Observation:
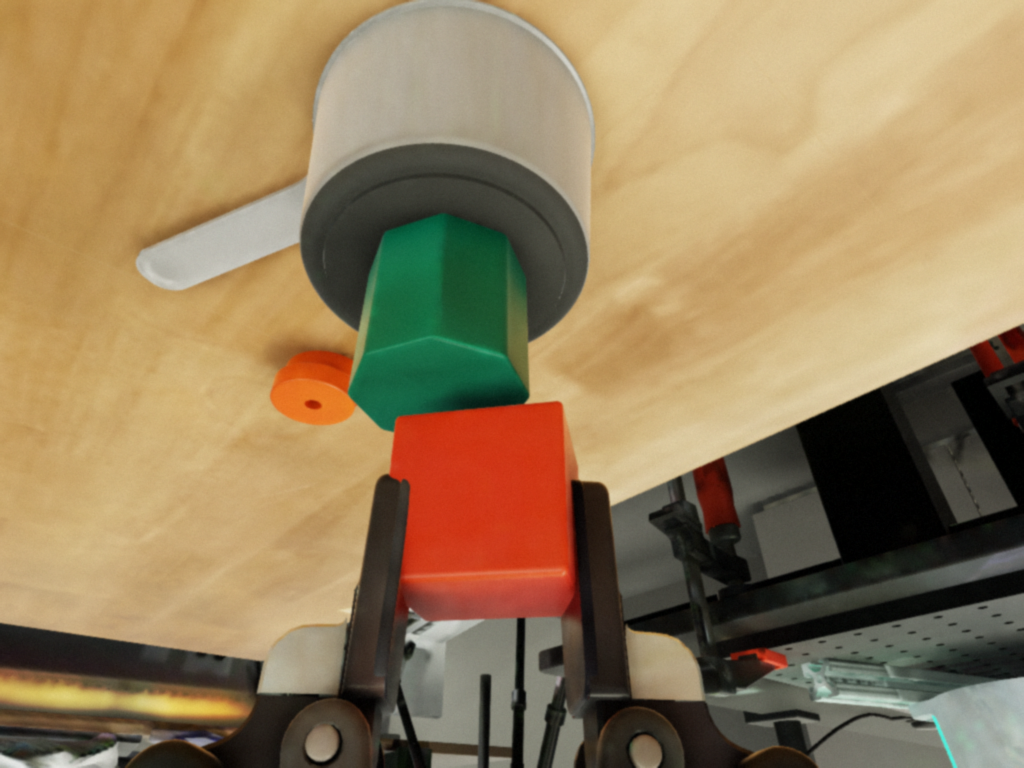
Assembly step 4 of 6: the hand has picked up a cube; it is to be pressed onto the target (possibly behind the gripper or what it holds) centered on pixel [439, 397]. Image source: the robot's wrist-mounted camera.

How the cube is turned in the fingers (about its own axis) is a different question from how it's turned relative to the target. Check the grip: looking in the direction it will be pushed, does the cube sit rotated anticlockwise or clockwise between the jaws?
It sits rotated anticlockwise between the jaws.

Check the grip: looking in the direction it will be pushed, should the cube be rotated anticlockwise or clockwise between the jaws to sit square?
It should be rotated clockwise between the jaws.

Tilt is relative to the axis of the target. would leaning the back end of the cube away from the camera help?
no

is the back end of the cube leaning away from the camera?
yes

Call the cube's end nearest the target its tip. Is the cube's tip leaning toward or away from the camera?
It's leaning toward the camera.

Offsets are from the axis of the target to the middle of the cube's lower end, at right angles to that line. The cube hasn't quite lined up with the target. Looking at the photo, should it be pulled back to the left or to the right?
It should be pulled back to the left.

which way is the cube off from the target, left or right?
right

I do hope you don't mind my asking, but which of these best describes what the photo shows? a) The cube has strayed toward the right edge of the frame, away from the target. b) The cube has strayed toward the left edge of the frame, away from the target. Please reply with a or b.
a
